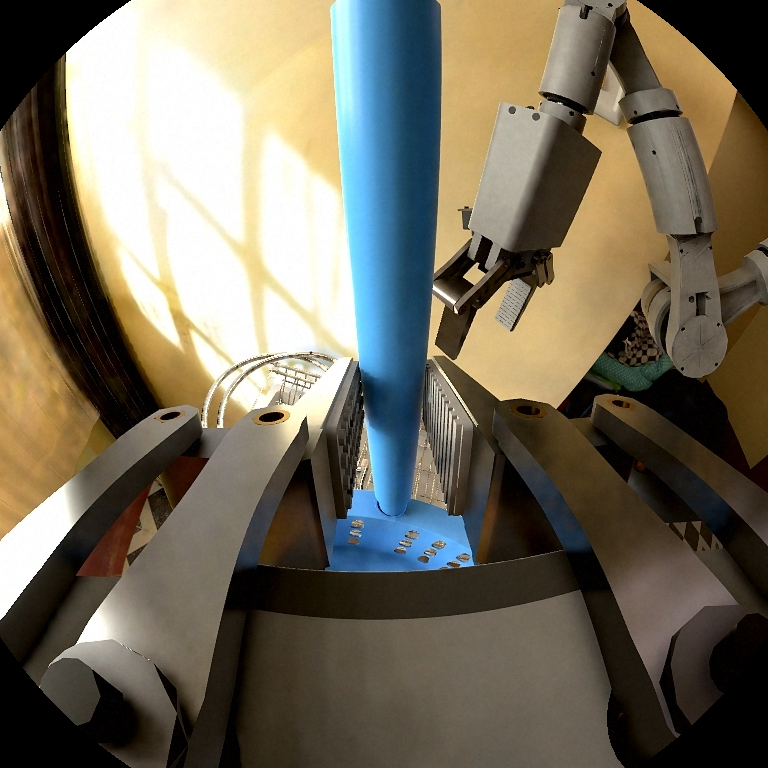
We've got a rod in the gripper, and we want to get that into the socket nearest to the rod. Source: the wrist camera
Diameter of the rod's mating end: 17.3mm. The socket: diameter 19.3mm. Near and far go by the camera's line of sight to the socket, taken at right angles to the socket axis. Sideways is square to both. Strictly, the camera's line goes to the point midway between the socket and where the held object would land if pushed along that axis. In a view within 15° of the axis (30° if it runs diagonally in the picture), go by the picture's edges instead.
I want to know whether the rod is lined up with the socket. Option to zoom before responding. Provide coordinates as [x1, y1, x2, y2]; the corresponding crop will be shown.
[350, 440, 450, 540]
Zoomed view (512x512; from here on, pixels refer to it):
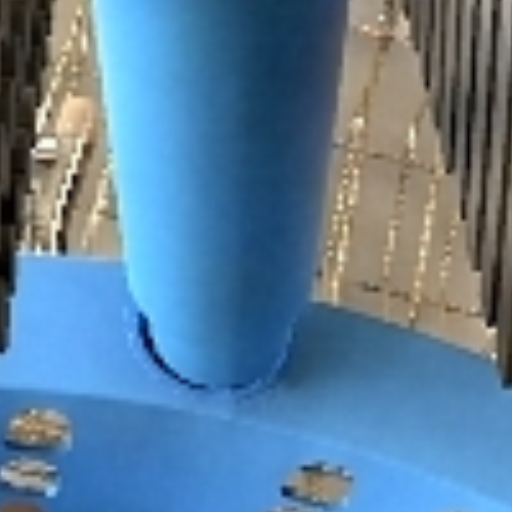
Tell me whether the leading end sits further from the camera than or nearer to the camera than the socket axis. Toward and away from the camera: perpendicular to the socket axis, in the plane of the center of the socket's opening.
nearer
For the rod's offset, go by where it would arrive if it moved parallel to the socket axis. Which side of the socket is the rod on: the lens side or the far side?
the lens side
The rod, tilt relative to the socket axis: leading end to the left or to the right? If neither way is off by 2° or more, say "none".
right
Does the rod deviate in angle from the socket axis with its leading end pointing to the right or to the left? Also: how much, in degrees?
right, 10°
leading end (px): (222, 324)
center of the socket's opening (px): (216, 316)
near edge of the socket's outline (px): (182, 381)
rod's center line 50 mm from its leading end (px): (221, 128)
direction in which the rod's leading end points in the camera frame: [0.03, 0.69, 0.72]
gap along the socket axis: 2.0 mm
